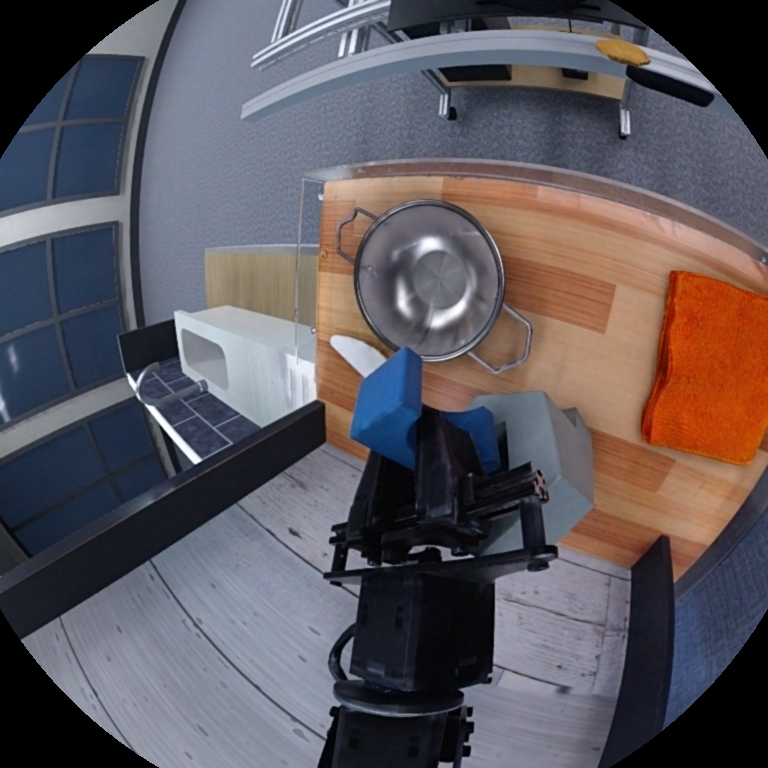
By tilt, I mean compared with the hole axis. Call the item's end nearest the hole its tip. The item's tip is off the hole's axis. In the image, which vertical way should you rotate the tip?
Down
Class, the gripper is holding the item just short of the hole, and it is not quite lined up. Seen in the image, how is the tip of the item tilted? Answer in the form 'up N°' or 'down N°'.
up 2°
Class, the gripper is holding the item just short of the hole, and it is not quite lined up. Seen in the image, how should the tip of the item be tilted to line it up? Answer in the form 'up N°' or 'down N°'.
down 2°
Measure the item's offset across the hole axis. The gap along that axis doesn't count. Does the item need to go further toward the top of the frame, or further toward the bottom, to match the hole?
Further toward the bottom
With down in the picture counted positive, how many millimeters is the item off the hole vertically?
-2.8 mm
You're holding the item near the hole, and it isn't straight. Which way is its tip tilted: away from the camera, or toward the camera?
away
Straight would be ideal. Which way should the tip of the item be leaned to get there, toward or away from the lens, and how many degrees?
Toward the lens, 6°
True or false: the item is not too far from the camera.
False
